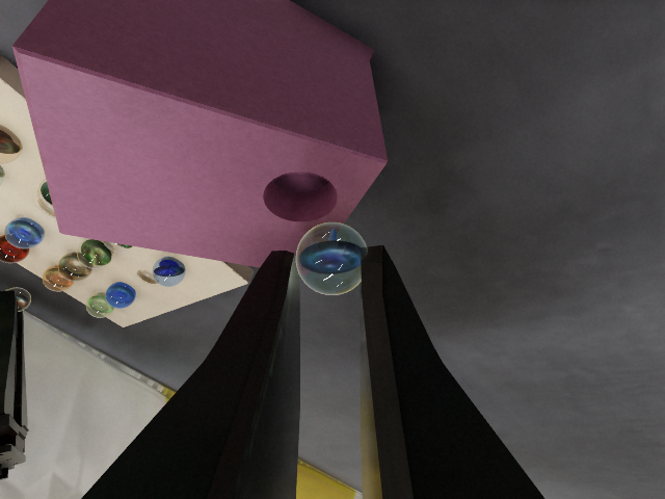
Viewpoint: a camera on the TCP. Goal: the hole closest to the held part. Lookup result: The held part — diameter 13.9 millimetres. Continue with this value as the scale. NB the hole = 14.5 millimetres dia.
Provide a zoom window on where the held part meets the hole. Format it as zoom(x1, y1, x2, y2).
zoom(200, 110, 450, 360)
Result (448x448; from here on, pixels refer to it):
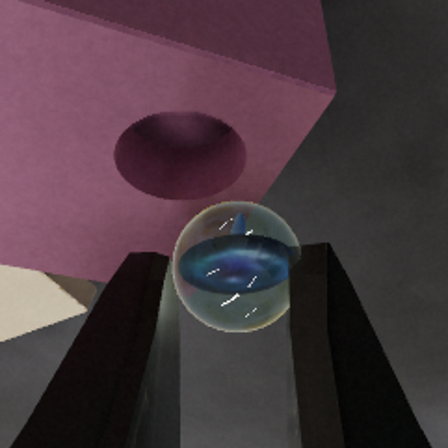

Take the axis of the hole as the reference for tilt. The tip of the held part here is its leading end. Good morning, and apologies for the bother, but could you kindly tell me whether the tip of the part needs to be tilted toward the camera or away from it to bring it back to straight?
Away

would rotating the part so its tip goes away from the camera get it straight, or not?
yes

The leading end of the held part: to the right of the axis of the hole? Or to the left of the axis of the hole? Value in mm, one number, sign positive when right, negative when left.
5.7

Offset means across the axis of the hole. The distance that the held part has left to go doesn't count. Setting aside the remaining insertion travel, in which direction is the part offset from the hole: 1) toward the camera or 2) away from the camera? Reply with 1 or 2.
2

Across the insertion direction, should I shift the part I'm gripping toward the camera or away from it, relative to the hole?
I should shift it toward the camera.

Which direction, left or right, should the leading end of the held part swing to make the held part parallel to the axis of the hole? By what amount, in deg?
right, 1°

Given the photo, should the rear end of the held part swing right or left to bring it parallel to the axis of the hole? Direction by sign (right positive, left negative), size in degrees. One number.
-1

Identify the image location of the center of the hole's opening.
(181, 159)

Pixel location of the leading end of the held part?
(234, 212)

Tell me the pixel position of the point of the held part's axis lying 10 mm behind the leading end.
(239, 291)

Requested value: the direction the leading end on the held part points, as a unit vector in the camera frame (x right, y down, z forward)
[-0.06, -0.85, 0.53]

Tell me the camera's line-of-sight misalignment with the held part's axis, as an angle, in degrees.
55°

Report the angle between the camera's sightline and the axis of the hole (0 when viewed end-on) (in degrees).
48°

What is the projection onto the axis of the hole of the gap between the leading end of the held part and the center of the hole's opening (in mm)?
4.4 mm

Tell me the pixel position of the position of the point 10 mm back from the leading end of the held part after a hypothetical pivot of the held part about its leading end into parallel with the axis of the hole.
(238, 290)

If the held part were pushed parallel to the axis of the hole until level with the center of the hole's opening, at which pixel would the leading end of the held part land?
(232, 182)
